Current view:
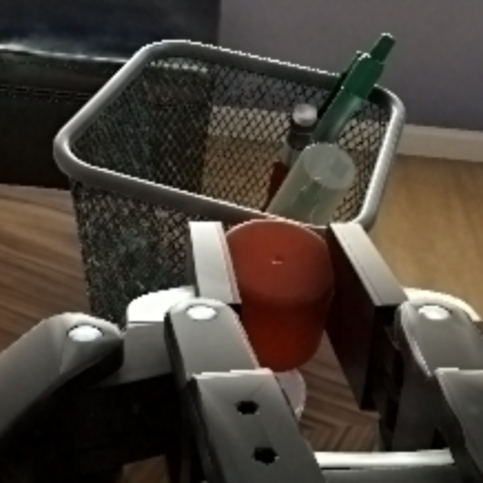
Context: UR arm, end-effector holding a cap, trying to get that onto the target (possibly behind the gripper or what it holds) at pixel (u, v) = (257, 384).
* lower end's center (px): (263, 325)
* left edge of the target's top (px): (209, 372)
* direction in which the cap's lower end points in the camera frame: [-0.04, 0.70, 0.71]
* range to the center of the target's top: 19.6 cm
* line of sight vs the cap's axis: 40 deg
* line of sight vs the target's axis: 42 deg
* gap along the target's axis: 19.2 mm
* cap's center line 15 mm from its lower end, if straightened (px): (274, 275)
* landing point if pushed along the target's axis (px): (250, 382)

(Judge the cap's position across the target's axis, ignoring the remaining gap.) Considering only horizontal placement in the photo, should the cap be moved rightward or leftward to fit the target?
It should be moved rightward.

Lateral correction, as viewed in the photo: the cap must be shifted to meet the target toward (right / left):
Right

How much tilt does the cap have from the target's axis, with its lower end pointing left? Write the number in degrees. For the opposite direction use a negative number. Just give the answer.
-1

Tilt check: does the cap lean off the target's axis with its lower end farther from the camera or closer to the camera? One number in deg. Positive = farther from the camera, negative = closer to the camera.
6

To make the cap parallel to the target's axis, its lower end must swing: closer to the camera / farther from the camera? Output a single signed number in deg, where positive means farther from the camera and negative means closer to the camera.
-6
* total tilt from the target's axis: 6 deg
